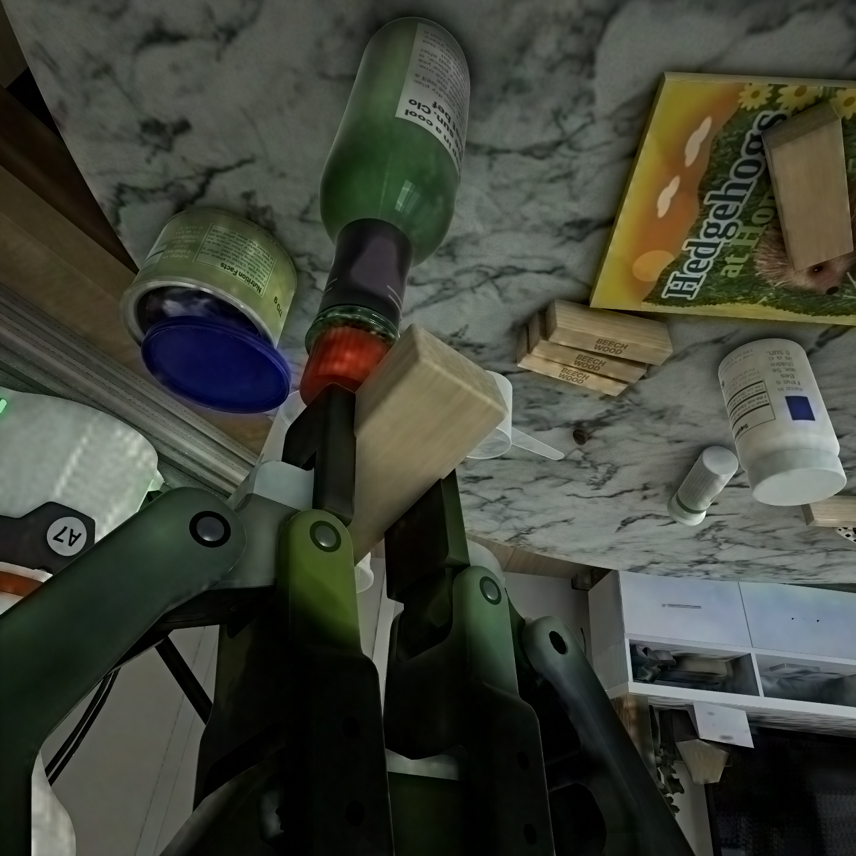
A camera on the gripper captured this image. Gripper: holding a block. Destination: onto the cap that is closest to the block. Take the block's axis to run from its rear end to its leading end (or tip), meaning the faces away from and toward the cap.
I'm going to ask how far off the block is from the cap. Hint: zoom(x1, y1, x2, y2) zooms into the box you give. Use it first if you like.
zoom(180, 240, 560, 620)
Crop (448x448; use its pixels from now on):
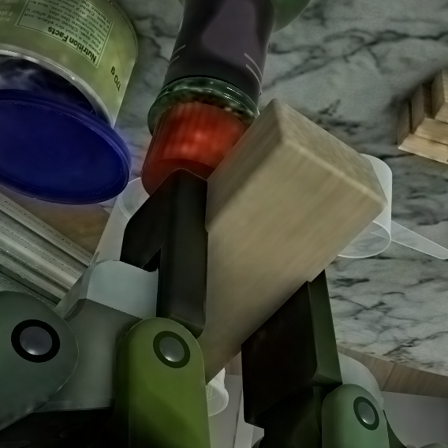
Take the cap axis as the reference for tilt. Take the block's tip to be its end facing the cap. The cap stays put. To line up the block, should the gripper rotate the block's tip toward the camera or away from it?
Rotate the tip 20.6° toward the camera.
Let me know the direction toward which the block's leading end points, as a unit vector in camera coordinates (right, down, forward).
[-0.14, -0.62, 0.77]
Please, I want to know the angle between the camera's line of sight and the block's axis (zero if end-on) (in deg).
41.3 degrees
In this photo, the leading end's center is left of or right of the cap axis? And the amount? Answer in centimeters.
Right, 0.77 cm
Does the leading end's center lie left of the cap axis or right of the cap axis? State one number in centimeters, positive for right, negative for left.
0.77
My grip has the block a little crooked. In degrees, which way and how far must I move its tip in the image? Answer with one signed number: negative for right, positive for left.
-8.8°
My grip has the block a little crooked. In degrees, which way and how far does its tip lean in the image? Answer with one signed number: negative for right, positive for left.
8.8°
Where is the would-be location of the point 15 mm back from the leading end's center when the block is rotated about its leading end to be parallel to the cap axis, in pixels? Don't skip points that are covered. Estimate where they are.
(201, 318)
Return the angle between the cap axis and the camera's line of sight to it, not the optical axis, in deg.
55.7 degrees
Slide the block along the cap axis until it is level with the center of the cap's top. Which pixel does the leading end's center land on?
(224, 194)
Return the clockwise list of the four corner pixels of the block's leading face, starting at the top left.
(273, 93), (372, 158), (168, 372), (74, 337)
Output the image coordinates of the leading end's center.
(213, 254)
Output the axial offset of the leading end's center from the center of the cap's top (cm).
1.58 cm
